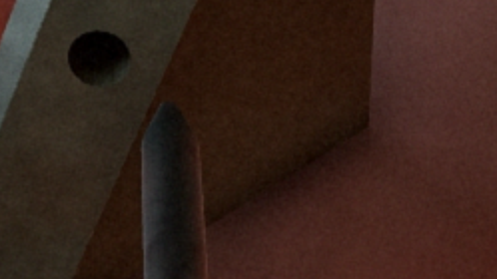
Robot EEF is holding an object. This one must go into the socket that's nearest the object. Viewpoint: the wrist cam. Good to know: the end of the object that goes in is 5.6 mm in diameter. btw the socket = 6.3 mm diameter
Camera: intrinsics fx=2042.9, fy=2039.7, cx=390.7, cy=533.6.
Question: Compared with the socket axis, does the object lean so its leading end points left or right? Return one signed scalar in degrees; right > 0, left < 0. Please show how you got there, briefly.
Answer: Leading end at [168, 109]
30 mm back along its center line: [170, 262]
If it were straight, that would be at [161, 278]
The difference has a component of 7.4 px right
At about 11.32 px/mm, that's 7.4 / 11.32 = 0.7 mm
Its back end leans asin(0.7 / 30) = 1° that way, so its leading end points left
=> -1
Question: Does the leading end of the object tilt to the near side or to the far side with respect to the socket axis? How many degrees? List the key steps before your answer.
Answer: Leading end at [168, 109]
30 mm back along its center line: [170, 262]
If it were straight, that would be at [161, 278]
The difference has a component of 15.5 px to the near side
At about 9.4 px/mm, that's 15.5 / 9.4 = 1.6 mm
Its back end leans asin(1.6 / 30) = 3° that way, so its leading end points to the far side
=> 3° to the far side
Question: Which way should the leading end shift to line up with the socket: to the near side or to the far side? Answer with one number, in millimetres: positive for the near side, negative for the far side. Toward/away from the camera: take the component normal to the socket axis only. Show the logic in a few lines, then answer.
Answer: Leading end at [168, 109], socket at [99, 59]
Gap along the axis ≈ 4.4 mm
Pushed straight in, it lands at [169, 87]
Its miss has a component of 22.0 px to the far side
Scale that way ≈ 8.87 px/mm
Offset = 22.0 / 8.87 = 2.5 mm
=> 2.5
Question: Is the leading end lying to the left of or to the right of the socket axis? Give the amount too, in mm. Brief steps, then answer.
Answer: Leading end at [168, 109], socket at [99, 59]
Gap along the axis ≈ 4.4 mm
Pushed straight in, it lands at [169, 87]
Its miss has a component of 72.1 px right
Scale that way ≈ 9.99 px/mm
Offset = 72.1 / 9.99 = 7.2 mm
=> 7.2 mm right
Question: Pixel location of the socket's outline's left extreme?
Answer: [67, 55]
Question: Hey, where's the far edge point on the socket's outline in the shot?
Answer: [97, 87]
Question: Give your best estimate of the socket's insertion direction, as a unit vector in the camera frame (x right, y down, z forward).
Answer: [-0.06, -0.66, 0.75]
